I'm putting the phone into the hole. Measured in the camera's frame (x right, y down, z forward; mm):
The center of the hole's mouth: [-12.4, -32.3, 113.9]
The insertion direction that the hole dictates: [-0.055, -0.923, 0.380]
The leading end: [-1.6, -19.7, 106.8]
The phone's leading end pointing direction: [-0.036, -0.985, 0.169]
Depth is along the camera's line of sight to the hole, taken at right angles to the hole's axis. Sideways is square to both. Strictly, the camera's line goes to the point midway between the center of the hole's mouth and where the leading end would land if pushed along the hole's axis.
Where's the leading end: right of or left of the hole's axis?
Right
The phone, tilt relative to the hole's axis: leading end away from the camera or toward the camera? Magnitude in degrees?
Toward, 12.7°
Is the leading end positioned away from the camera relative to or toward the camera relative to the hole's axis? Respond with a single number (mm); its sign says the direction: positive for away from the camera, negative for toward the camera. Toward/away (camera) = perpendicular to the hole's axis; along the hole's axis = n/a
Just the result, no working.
-2
